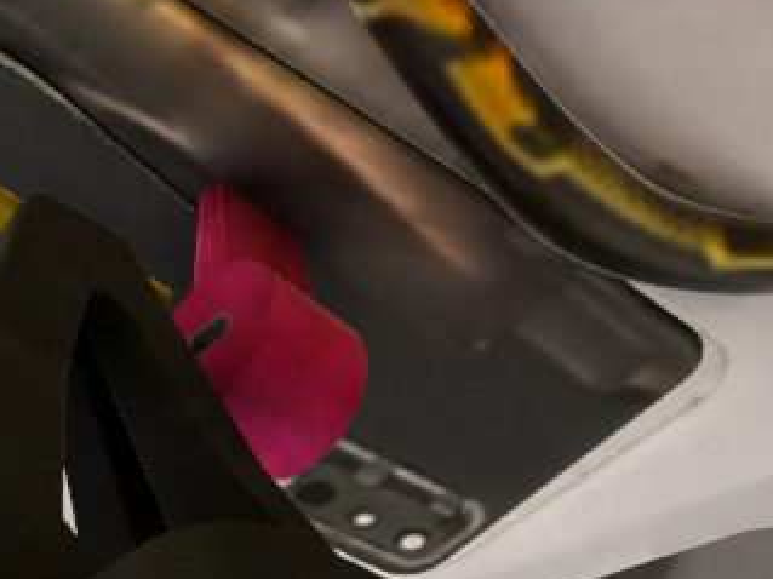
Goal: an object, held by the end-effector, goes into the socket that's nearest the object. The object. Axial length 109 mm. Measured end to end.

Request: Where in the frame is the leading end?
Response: (159, 305)

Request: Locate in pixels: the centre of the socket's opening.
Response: (209, 336)

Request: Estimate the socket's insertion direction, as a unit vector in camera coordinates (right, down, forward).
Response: [0.70, 0.56, 0.43]

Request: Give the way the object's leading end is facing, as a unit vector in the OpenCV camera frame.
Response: [0.71, 0.53, 0.47]

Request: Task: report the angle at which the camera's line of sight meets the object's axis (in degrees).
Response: 60°

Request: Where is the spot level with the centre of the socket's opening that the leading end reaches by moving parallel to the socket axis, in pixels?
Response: (207, 338)

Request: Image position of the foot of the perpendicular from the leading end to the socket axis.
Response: (161, 303)

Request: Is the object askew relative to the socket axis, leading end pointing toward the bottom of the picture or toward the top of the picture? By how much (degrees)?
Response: Up, 2°

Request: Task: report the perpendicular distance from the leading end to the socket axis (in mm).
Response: 0.3 mm
